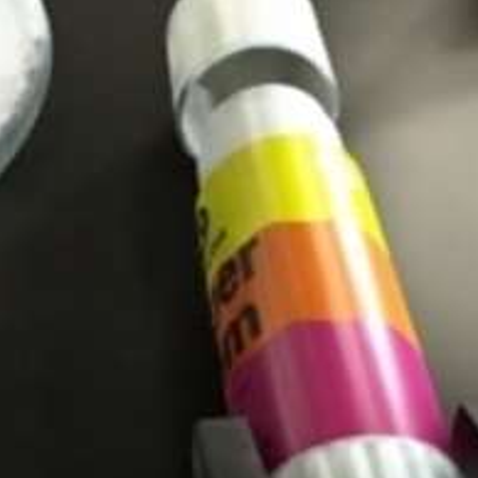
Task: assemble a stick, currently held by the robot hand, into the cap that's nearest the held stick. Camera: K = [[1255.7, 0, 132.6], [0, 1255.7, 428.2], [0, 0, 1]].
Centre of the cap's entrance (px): (257, 114)
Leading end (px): (264, 140)
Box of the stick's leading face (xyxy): [199, 82, 328, 194]
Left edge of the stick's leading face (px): (201, 156)
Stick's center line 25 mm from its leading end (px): (284, 223)
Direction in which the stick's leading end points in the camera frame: [-0.07, -0.72, 0.69]
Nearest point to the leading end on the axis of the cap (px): (260, 131)
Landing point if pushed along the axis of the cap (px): (260, 123)

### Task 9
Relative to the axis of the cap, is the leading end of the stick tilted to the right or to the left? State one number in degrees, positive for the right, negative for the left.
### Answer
-1

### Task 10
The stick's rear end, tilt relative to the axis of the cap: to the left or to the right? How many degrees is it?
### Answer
1° right

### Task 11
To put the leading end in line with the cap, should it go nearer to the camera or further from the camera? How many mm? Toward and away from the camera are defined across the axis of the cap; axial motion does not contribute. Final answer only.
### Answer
2.1 mm nearer

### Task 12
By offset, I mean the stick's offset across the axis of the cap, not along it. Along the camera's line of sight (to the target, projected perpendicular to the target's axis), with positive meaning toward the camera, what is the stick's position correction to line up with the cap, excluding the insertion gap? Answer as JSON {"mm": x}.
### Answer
{"mm": 2.1}

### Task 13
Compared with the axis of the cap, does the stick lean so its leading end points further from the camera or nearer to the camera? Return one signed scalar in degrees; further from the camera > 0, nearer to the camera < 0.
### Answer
0
